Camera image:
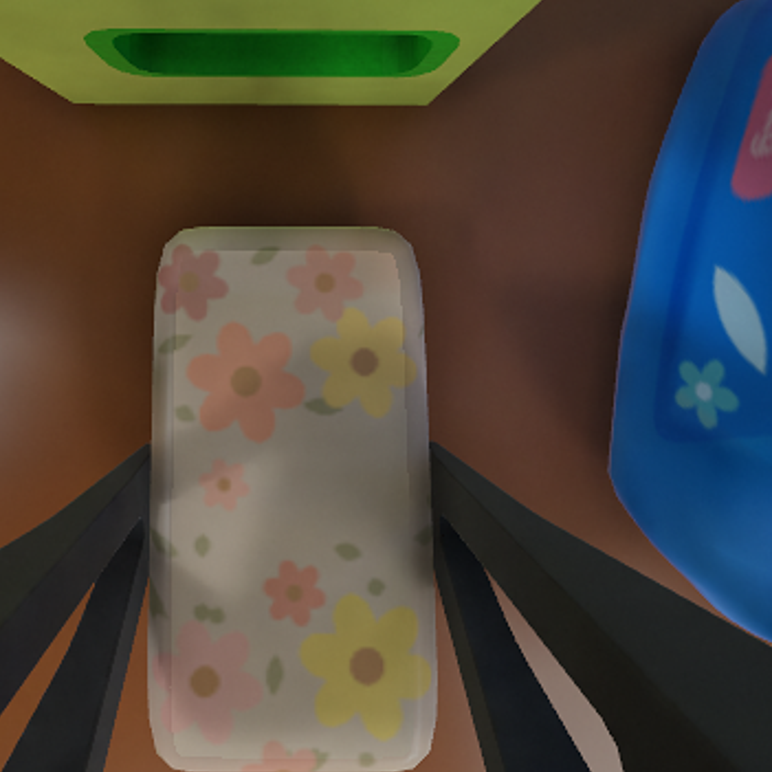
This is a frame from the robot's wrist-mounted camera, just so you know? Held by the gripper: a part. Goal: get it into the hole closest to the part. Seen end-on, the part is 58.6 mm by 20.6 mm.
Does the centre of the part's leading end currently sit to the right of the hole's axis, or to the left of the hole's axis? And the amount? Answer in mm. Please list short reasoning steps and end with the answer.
Leading end at (287, 228), hole at (273, 56)
Gap along the axis ≈ 33.4 mm
Pushed straight in, it lands at (287, 82)
Its miss has a component of 13.7 px right
Scale that way ≈ 4.71 px/mm
Offset = 13.7 / 4.71 = 2.9 mm
Answer: 2.9 mm right
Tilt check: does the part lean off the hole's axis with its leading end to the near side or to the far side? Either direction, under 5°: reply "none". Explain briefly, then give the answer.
If it were straight, the part would be seen about 89° from end-on
It's seen about 82° from end-on
Its rear end leans 89 - 82 = 7° to the near side, so its leading end points to the far side
Answer: far side
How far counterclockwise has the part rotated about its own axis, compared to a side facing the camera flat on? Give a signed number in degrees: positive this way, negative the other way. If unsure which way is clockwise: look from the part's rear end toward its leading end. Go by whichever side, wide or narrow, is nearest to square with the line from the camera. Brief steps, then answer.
Across its leading end, its midline runs from (182, 229) to (391, 227)
Square to the camera, that would run from (182, 229) to (391, 227)
So it's rolled about 0°
Answer: 0
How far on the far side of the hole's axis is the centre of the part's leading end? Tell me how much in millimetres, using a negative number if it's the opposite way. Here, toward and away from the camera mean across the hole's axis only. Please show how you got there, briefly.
Leading end at (287, 228), hole at (273, 56)
Gap along the axis ≈ 33.4 mm
Pushed straight in, it lands at (287, 82)
Its miss has a component of 25.7 px to the far side
Scale that way ≈ 1.62 px/mm
Offset = 25.7 / 1.62 = 15.9 mm
Answer: 15.9
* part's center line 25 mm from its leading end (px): (288, 338)
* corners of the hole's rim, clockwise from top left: (100, 32), (443, 34), (410, 75), (138, 74)
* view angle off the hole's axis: 70°
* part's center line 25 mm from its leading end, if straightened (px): (287, 336)
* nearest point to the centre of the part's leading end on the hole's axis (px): (273, 227)
